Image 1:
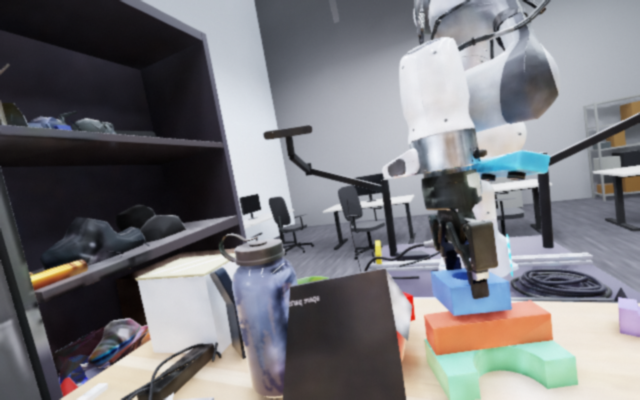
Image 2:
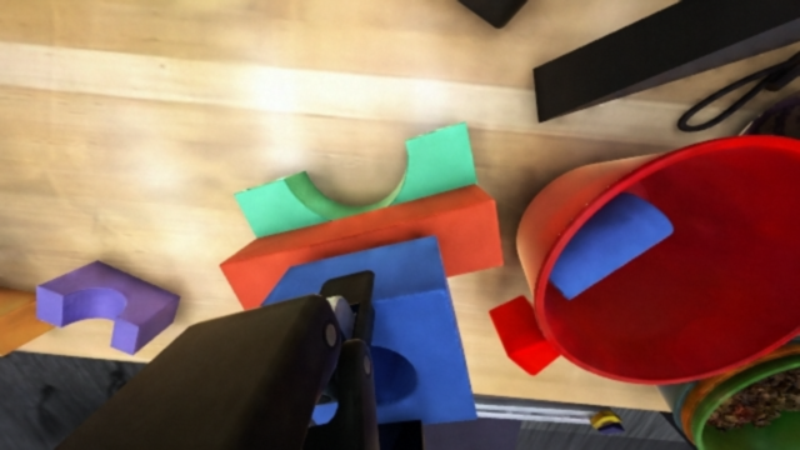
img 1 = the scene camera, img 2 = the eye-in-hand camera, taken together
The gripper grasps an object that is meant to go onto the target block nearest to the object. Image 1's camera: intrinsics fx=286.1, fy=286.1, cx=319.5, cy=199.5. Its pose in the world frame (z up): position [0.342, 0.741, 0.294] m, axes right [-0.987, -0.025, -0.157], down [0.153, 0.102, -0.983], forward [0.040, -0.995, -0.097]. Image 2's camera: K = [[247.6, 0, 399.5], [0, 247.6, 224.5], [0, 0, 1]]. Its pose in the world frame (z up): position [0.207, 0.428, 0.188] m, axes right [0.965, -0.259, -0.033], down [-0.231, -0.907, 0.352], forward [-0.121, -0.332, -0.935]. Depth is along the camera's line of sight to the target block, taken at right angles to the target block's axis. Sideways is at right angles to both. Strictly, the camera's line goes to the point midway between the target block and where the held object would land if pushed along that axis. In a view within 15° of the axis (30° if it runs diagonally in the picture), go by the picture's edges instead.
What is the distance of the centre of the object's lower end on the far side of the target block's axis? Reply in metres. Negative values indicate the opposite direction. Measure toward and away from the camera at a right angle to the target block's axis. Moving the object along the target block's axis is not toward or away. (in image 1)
0.0203
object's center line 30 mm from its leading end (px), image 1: (466, 281)
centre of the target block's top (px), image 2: (357, 266)
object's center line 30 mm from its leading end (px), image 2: (374, 359)
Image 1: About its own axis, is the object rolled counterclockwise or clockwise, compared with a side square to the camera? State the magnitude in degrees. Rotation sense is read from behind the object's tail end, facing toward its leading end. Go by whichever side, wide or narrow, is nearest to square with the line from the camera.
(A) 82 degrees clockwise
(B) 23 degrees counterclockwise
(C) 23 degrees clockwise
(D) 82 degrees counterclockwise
B
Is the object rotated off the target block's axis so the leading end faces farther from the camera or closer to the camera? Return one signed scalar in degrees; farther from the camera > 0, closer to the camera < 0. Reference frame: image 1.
-5
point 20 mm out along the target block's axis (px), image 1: (481, 299)
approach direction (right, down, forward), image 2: [0.03, -0.35, 0.94]
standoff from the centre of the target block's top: 0.0050 m
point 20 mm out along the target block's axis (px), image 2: (349, 289)
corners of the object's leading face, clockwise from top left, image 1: (432, 295), (481, 290), (512, 310), (453, 316)
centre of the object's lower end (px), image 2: (381, 308)
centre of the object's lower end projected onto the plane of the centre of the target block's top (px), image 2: (382, 302)
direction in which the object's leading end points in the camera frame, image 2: [0.05, -0.43, 0.90]
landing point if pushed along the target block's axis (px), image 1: (469, 305)
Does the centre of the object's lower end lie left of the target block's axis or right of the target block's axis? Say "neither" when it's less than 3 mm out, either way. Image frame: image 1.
left
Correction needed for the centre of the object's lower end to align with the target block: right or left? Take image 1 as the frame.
right
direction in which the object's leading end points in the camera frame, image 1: [0.12, 0.99, 0.02]
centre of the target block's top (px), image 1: (483, 313)
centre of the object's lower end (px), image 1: (468, 302)
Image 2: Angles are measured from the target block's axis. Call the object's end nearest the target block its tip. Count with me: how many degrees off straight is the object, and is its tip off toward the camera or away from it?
5 degrees, toward the camera.
